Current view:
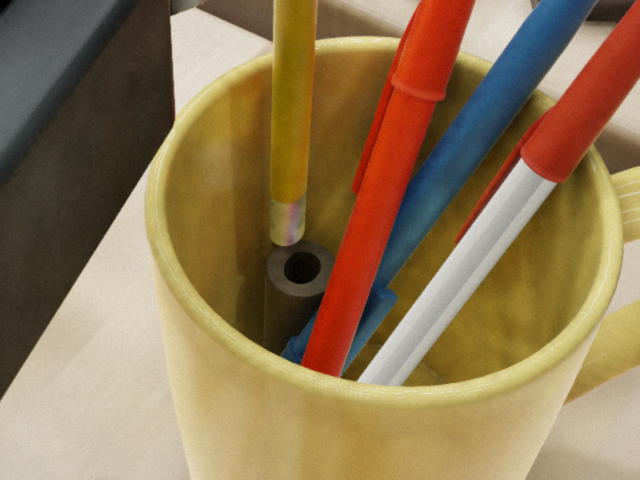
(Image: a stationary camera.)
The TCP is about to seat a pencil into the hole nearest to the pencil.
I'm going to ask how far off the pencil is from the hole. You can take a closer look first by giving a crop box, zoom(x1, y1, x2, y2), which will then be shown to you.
zoom(180, 160, 350, 330)
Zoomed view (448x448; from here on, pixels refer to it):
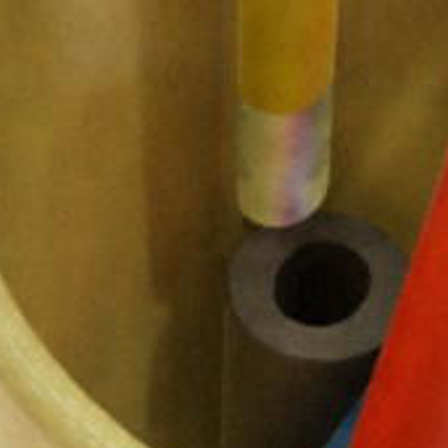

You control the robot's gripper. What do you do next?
Move the pencil 4.0 mm to the right. Then guide it straight in.

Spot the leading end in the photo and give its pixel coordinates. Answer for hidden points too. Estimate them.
[281, 194]

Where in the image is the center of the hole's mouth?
[322, 284]

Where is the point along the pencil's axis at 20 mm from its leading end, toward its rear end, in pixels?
[287, 30]

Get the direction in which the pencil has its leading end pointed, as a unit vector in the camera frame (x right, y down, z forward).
[-0.05, 0.63, 0.77]

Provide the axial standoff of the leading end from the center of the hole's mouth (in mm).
11.6 mm

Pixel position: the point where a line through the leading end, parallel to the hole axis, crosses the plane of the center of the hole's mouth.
[276, 280]

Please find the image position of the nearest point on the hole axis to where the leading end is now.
[328, 199]

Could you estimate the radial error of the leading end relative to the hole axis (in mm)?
4.0 mm
